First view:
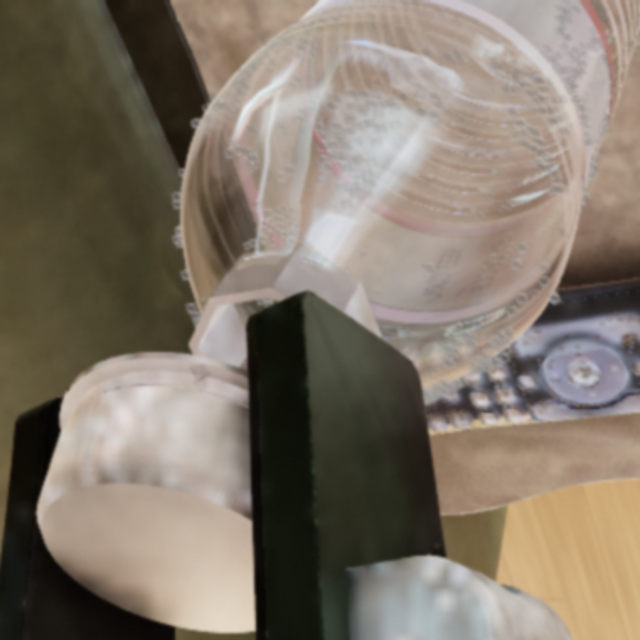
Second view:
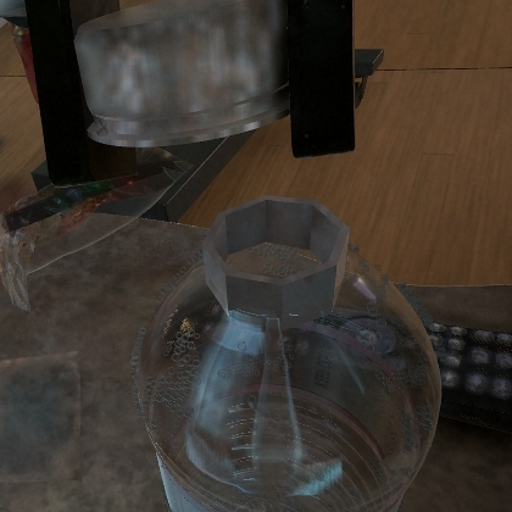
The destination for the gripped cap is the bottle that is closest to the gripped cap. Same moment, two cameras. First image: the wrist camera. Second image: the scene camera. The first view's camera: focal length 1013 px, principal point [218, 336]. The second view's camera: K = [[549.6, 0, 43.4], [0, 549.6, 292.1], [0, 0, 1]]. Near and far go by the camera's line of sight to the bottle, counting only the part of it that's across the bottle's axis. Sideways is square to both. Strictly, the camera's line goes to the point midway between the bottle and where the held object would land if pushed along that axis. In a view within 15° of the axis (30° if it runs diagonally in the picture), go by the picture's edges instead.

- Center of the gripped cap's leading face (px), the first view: [199, 447]
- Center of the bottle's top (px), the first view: [272, 364]
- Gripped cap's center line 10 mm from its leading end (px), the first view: [174, 527]
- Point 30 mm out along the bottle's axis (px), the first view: [177, 515]
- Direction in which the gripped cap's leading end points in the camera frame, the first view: [0.24, -0.72, 0.65]
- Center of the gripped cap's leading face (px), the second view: [191, 112]
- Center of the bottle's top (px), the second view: [272, 236]
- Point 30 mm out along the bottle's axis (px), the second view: [272, 80]
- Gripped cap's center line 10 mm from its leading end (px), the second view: [184, 37]
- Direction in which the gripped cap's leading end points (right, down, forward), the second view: [0.22, 0.84, 0.49]
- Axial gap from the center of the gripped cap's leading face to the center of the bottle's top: 31 mm
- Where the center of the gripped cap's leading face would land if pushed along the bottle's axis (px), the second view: [208, 266]
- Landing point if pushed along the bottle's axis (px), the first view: [299, 293]

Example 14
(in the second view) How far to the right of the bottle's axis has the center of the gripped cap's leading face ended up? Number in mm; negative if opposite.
-11

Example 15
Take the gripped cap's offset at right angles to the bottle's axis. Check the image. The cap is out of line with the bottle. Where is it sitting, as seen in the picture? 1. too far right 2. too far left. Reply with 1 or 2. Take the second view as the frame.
2

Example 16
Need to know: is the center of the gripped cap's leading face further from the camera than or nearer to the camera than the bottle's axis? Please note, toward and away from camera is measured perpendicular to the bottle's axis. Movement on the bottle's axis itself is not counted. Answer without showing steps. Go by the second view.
Nearer

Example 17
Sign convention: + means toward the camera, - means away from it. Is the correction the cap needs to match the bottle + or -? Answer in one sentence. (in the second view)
The correction is -.

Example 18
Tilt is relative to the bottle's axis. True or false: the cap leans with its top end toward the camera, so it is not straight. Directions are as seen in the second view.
False

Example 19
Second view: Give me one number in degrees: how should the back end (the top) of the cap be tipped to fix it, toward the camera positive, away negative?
+14°
